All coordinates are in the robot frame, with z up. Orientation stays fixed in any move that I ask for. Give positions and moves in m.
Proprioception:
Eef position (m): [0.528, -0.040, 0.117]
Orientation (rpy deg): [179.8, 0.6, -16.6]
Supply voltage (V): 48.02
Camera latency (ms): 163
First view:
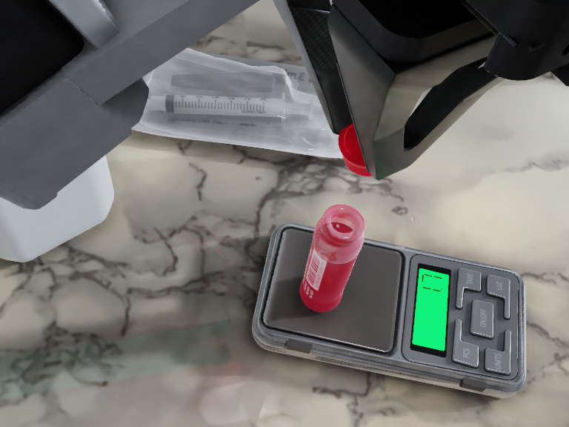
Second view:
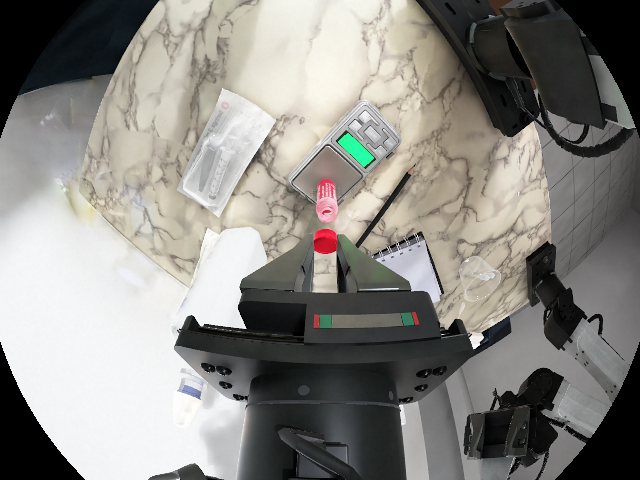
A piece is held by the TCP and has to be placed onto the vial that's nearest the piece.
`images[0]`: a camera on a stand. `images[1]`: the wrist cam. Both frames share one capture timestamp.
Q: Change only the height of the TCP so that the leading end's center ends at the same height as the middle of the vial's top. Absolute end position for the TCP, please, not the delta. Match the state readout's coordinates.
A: [0.528, -0.040, 0.082]

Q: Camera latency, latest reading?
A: 163 ms

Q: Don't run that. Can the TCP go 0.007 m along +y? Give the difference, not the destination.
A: [0.000, 0.007, 0.000]
